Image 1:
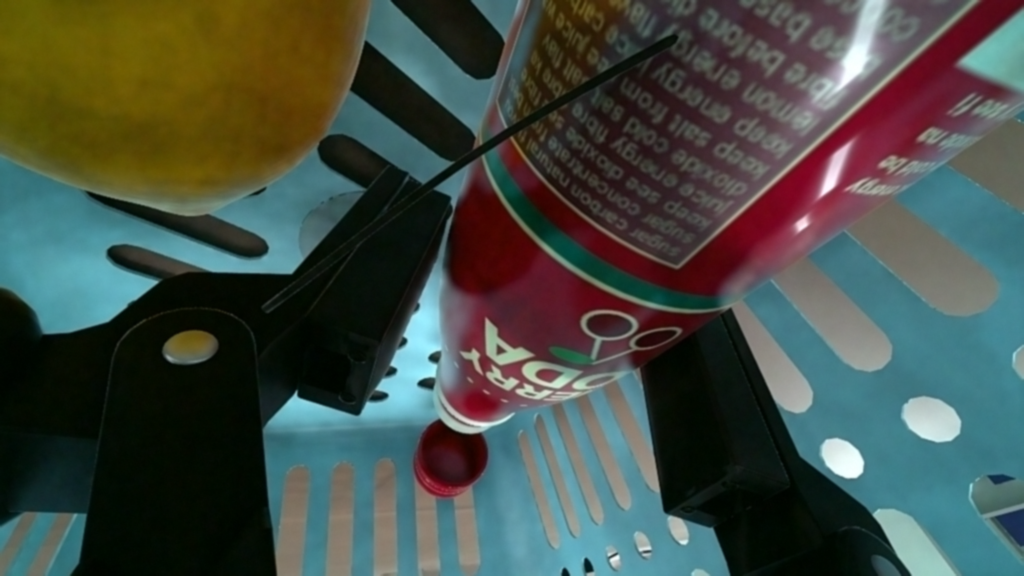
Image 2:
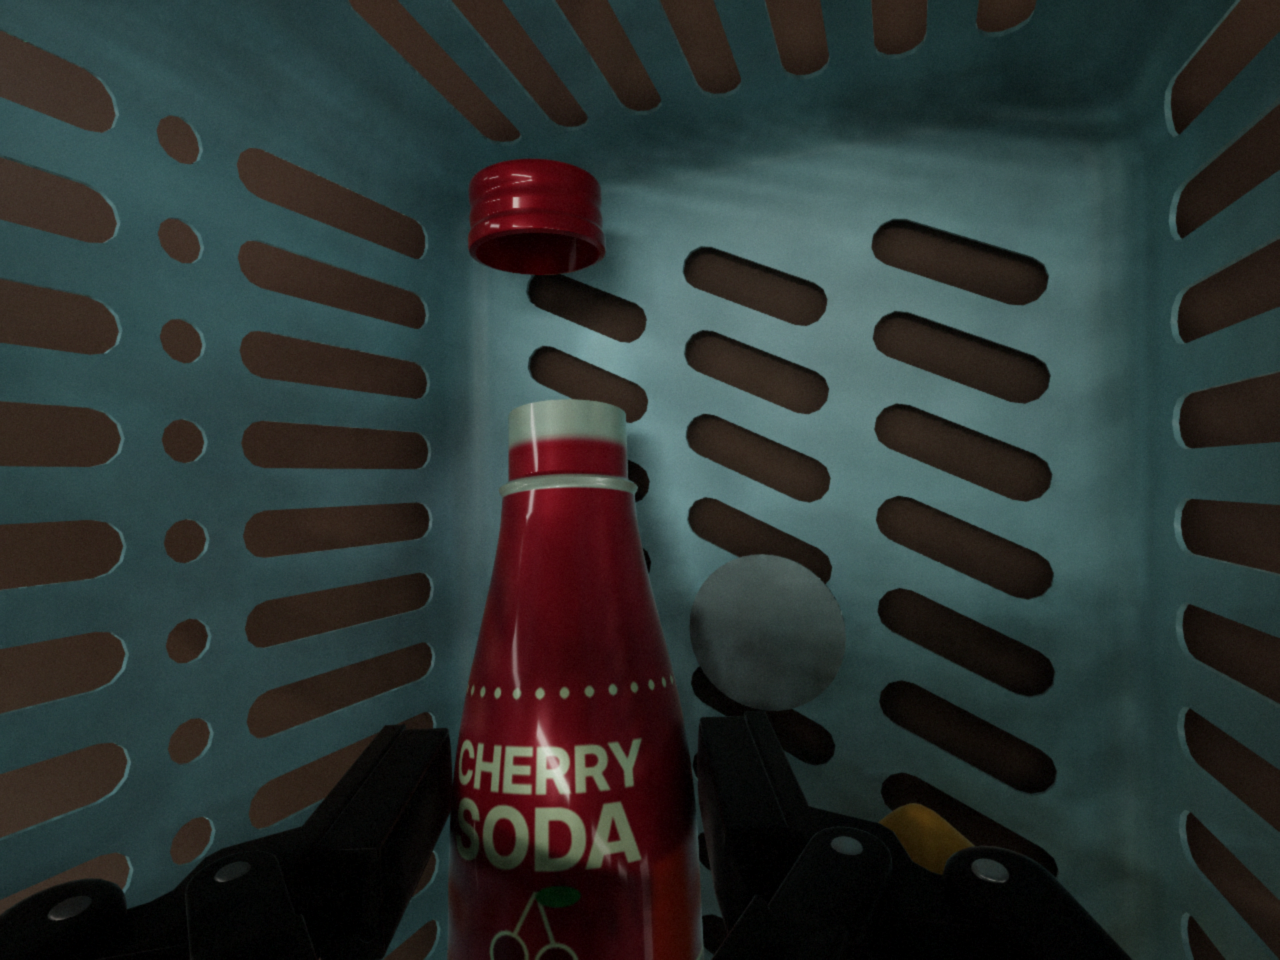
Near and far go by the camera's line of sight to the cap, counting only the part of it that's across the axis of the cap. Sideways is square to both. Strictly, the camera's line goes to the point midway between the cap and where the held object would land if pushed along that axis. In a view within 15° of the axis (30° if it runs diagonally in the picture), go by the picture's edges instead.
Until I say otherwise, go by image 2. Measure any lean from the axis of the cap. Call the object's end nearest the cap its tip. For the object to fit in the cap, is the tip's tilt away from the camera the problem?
Yes
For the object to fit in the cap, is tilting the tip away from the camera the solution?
No
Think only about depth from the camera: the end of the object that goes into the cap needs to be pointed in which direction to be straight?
Toward the camera
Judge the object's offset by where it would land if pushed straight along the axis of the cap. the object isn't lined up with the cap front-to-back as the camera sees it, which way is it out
back, away from the camera
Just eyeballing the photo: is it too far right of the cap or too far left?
It's too far right.
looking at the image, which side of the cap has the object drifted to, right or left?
right
